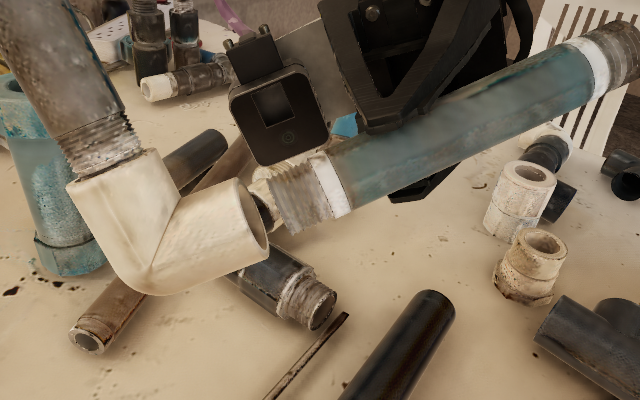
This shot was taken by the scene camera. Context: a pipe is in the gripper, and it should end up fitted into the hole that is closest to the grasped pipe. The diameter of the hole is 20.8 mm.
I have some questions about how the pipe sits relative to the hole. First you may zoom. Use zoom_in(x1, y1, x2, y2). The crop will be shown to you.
zoom_in(160, 0, 520, 360)
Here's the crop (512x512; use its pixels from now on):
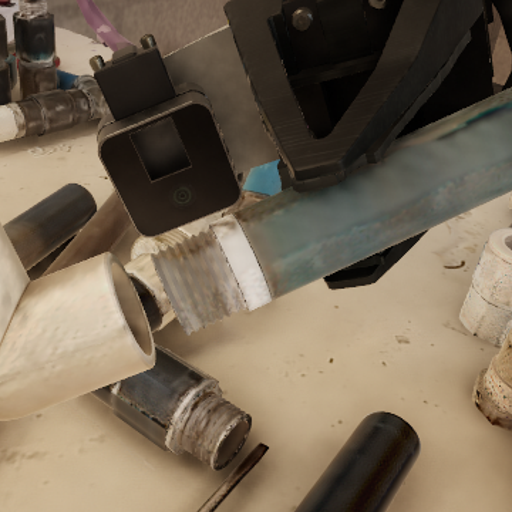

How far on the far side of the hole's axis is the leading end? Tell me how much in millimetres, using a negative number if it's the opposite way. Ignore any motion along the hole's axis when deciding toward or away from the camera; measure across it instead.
-0.1

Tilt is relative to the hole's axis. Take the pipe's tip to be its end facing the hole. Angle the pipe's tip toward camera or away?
away
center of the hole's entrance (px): (132, 309)
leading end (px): (169, 295)
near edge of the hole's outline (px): (122, 312)
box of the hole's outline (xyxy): [112, 264, 151, 353]
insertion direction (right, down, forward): [-0.93, 0.36, 0.04]
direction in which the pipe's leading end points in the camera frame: [-0.91, 0.41, -0.03]
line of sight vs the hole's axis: 79°
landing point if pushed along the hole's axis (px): (132, 309)
